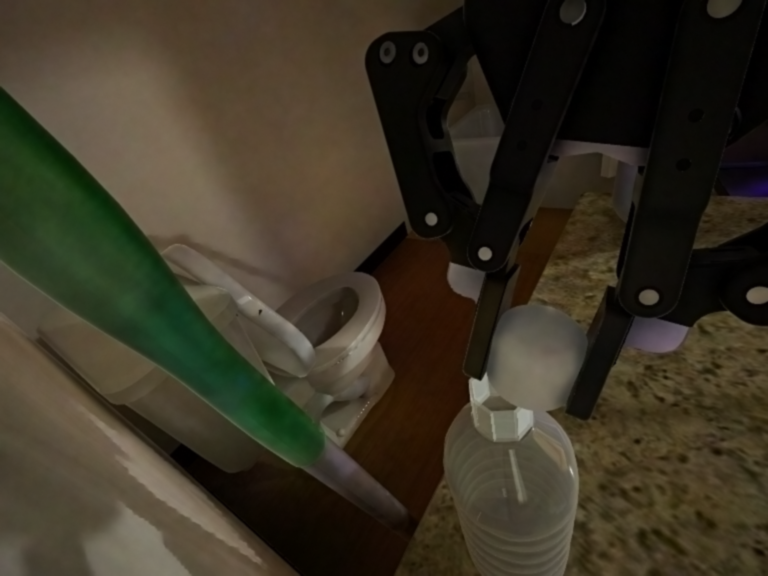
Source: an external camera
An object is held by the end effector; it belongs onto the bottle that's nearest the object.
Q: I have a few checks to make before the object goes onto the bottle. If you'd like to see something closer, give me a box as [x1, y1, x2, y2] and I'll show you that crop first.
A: [390, 230, 640, 480]
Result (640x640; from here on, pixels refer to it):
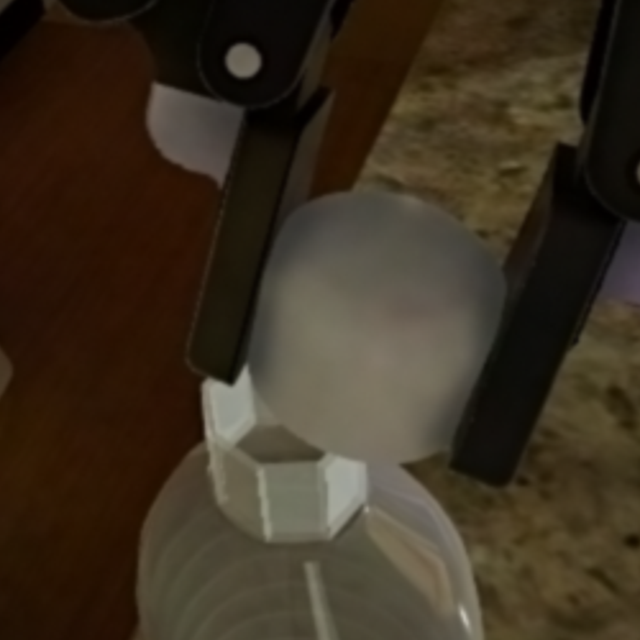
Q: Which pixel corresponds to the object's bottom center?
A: [355, 369]
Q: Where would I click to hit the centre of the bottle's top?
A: [279, 404]
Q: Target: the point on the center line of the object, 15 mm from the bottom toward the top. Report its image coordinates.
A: [377, 296]
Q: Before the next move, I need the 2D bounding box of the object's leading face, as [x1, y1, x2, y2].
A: [245, 287, 471, 465]
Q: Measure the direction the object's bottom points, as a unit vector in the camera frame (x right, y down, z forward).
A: [0.07, 0.75, 0.65]
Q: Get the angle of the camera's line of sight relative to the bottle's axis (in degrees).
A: 36
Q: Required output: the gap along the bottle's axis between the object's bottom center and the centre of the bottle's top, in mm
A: 9.5
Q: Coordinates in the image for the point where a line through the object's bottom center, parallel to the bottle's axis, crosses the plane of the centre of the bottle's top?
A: [356, 411]
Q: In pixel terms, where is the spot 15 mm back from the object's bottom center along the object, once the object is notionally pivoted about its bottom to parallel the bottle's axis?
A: [353, 293]
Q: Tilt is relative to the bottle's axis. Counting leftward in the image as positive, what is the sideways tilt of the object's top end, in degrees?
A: -11°
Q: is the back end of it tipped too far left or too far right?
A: right
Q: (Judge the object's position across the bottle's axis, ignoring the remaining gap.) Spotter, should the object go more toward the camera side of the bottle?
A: No
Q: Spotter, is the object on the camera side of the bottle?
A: Yes
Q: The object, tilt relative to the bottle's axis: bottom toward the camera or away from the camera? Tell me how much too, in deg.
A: 1° away
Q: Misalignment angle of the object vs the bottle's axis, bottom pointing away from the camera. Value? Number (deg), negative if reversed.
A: 1
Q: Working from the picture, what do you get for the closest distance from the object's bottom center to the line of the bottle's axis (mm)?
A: 10.3
